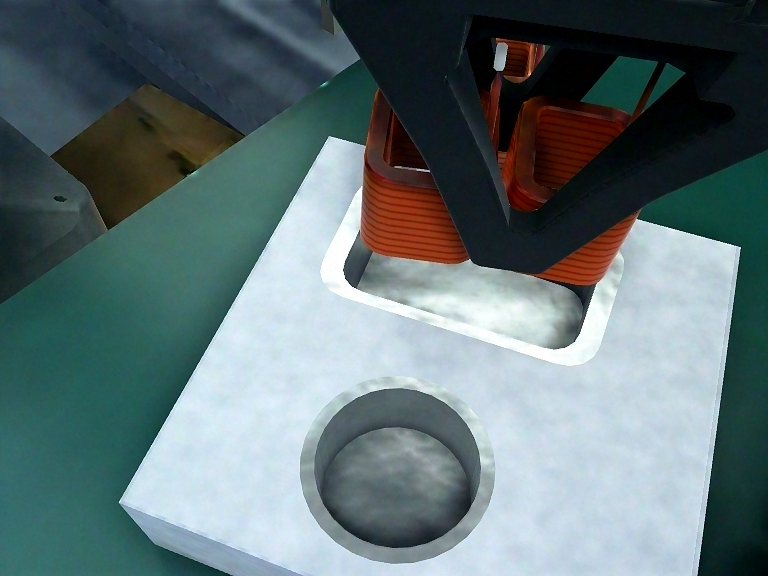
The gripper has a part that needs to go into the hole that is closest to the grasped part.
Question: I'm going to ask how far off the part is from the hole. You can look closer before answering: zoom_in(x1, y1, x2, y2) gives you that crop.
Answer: zoom_in(260, 30, 690, 460)
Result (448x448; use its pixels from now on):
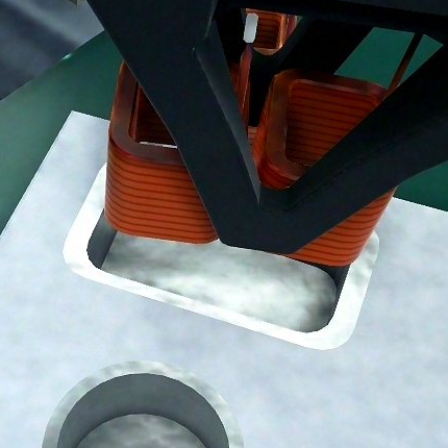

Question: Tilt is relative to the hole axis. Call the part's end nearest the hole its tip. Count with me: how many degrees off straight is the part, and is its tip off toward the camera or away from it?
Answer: 1.9 degrees, toward the camera.

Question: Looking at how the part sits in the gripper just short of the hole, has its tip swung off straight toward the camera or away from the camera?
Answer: Its tip has swung 1.9° toward the camera.

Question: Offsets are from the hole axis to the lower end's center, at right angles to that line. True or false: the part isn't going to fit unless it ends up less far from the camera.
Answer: True

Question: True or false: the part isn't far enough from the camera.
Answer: False
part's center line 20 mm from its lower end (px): [255, 125]
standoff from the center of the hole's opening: 12.2 mm
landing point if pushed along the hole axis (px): [230, 230]

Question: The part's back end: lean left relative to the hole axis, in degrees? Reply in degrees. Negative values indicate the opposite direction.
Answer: -3.6

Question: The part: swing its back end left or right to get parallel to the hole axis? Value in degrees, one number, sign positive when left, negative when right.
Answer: 3.6
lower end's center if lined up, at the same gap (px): [227, 207]

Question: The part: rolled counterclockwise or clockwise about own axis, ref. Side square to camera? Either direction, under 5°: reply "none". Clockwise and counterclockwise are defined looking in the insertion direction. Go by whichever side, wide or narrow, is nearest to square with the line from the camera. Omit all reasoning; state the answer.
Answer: counterclockwise
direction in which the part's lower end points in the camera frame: [-0.07, 0.58, 0.81]
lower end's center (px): [236, 194]
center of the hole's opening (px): [221, 243]
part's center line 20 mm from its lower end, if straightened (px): [248, 126]

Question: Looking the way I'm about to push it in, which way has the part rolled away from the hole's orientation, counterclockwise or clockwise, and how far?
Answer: Counterclockwise, 12.6°.

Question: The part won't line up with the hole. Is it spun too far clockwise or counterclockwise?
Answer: It's spun 12.6° too far counterclockwise.
